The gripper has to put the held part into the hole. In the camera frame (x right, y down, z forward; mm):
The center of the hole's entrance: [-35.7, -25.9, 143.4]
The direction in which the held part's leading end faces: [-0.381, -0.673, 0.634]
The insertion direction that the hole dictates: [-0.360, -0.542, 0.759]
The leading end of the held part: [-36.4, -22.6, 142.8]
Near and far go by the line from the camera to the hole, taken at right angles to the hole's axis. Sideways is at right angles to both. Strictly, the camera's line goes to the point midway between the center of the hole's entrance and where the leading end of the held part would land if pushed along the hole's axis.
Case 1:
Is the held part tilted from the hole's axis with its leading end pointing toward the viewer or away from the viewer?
toward

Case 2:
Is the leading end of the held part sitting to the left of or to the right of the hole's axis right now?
left

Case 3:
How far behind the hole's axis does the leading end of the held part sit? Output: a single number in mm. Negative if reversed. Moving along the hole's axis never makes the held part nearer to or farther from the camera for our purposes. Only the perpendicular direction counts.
1.9
